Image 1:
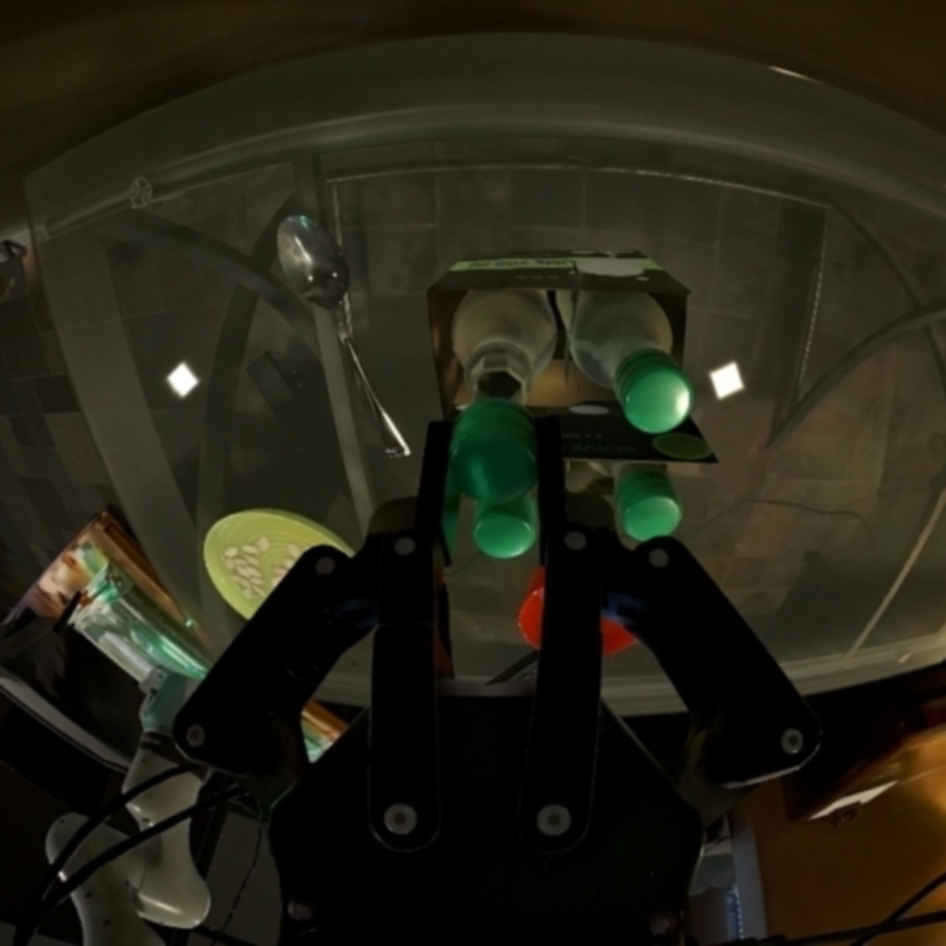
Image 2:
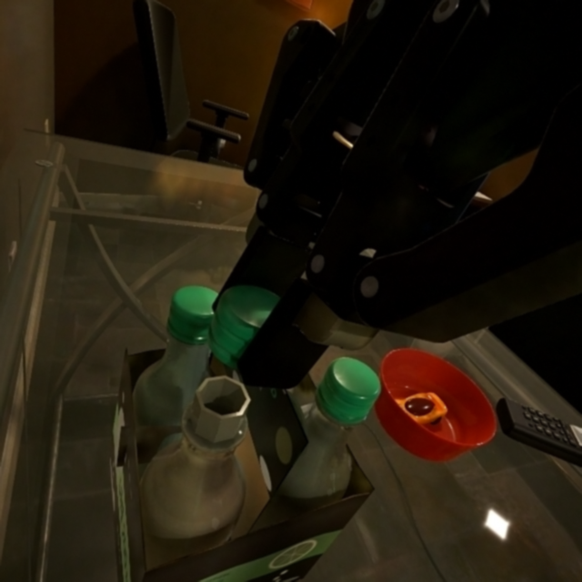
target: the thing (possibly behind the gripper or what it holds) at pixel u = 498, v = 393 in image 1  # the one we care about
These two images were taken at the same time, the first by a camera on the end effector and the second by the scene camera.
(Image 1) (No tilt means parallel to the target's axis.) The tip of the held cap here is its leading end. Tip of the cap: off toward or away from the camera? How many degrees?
Toward, 4°
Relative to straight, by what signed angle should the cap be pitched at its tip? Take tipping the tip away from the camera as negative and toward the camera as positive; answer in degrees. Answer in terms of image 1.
-4°
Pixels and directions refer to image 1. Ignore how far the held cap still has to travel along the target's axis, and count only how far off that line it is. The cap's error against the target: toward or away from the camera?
Away
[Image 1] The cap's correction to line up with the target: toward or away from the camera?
Toward
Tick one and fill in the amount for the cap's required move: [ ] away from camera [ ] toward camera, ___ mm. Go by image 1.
Toward camera, 1.6 mm
